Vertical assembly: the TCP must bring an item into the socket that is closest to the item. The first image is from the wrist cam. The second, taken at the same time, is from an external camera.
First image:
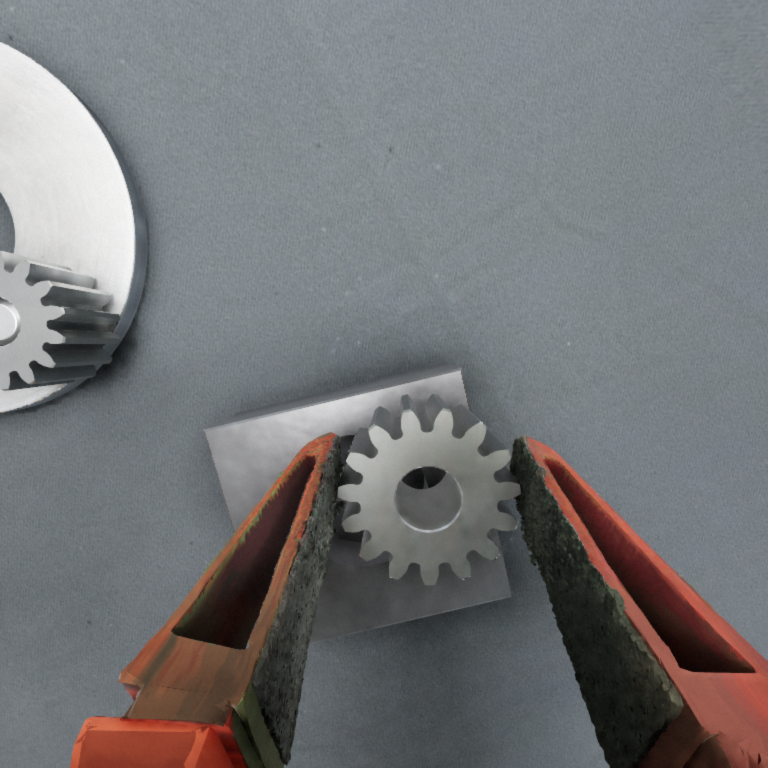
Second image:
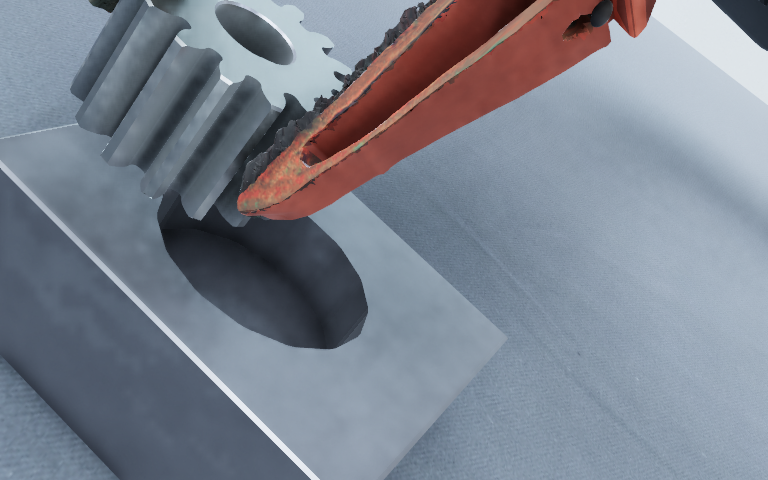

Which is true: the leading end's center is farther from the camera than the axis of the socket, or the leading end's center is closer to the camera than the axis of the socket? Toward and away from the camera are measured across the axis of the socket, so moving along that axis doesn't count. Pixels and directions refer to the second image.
Closer
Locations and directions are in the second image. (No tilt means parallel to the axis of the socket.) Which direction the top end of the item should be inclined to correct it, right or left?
It should be inclined to the left.
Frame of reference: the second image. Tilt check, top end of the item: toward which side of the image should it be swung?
Left
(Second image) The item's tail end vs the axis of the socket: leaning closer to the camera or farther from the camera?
Closer
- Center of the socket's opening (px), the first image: [361, 501]
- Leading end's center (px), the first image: [421, 464]
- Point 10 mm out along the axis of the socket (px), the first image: [359, 515]
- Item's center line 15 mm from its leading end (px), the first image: [425, 482]
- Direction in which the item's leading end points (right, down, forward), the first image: [0.04, -0.11, 0.99]
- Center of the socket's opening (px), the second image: [268, 257]
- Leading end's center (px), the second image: [182, 139]
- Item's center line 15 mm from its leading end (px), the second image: [225, 77]
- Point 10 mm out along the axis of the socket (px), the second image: [294, 221]
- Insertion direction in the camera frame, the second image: [-0.56, 0.70, 0.45]
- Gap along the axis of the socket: 14 mm
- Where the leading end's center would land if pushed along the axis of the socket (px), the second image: [149, 194]
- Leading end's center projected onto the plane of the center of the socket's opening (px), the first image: [416, 450]
